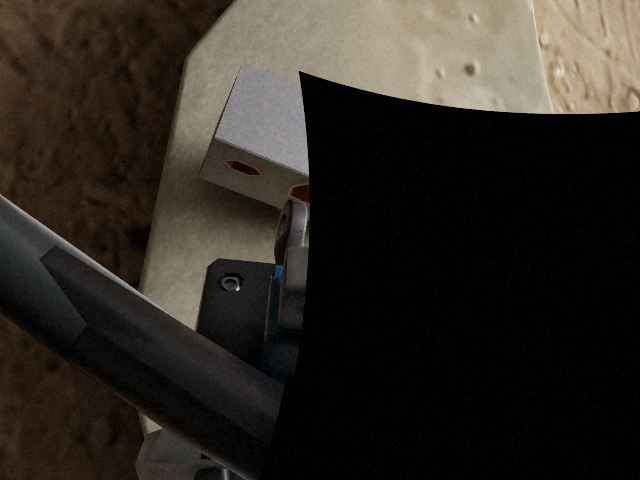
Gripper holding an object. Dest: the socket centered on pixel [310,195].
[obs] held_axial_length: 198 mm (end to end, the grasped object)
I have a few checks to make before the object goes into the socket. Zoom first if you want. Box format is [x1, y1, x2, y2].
[250, 140, 360, 250]
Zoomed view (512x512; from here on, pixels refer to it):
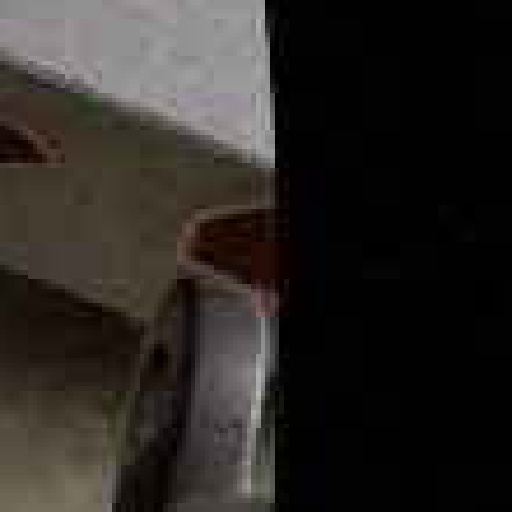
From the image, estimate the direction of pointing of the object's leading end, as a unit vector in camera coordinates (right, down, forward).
[0.08, -0.96, 0.28]
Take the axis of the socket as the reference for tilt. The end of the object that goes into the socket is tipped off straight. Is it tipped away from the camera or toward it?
away
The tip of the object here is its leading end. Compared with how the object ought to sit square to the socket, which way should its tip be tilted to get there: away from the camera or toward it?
Toward it
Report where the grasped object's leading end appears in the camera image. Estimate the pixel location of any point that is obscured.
(205,287)
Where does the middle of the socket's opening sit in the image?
(279,256)
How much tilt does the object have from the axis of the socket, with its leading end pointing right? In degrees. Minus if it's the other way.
-12
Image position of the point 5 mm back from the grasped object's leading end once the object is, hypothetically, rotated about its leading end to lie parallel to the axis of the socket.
(183,351)
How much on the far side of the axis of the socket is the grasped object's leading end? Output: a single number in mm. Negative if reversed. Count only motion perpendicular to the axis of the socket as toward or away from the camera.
-9.5
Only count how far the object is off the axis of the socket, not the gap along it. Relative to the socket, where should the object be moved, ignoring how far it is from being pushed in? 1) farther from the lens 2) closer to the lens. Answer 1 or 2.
1
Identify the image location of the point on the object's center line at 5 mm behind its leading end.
(198,352)
